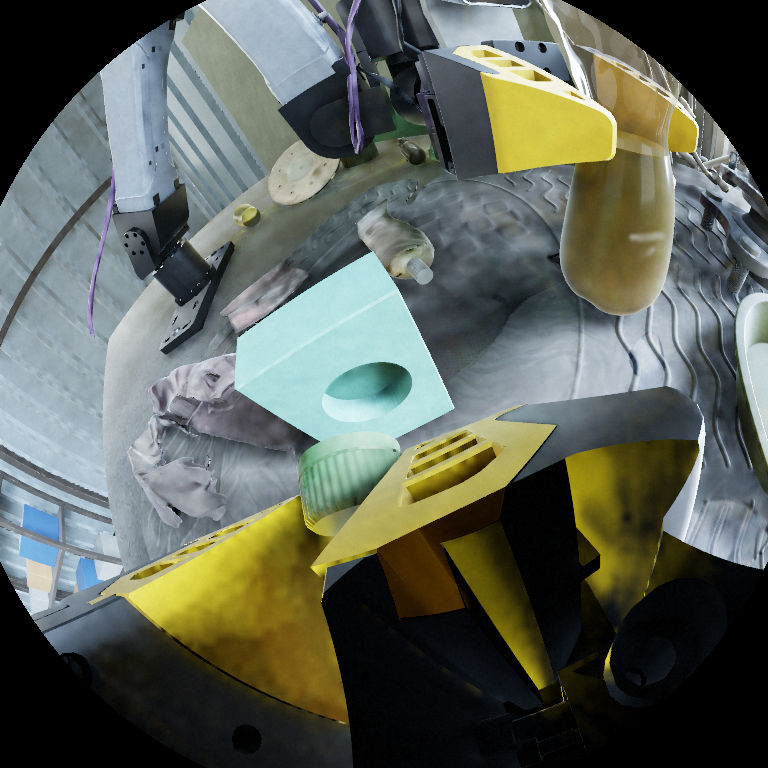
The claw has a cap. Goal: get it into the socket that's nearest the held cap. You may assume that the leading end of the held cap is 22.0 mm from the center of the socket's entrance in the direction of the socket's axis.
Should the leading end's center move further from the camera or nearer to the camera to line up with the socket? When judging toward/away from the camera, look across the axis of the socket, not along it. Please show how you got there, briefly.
Leading end at (349, 462), socket at (368, 395)
Gap along the axis ≈ 22.0 mm
Pushed straight in, it lands at (332, 398)
Its miss has a component of 6.9 px nearer to the camera
Scale that way ≈ 1.86 px/mm
Offset = 6.9 / 1.86 = 3.7 mm
Final answer: further
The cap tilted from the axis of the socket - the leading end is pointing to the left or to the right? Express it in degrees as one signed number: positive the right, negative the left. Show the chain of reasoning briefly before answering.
Leading end at (349, 462)
10 mm back along its center line: (357, 495)
If it were straight, that would be at (358, 495)
The difference has a component of 0.7 px to the left
At about 3.89 px/mm, that's 0.7 / 3.89 = 0.2 mm
Its rear end leans asin(0.2 / 10) = 1° that way, so its leading end points to the right
Final answer: +1
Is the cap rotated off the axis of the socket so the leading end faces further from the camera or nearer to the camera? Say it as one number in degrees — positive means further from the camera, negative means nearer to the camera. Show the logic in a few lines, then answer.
Leading end at (349, 462)
10 mm back along its center line: (357, 495)
If it were straight, that would be at (358, 495)
The difference has a component of 0.8 px nearer to the camera
At about 1.17 px/mm, that's 0.8 / 1.17 = 0.7 mm
Its rear end leans asin(0.7 / 10) = 4° that way, so its leading end points further from the camera
Final answer: +4
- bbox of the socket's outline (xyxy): [322, 362, 412, 422]
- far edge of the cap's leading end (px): (358, 481)
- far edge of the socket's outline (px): (373, 418)
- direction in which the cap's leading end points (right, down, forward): [-0.28, -0.71, 0.64]
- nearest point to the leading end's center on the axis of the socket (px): (389, 455)
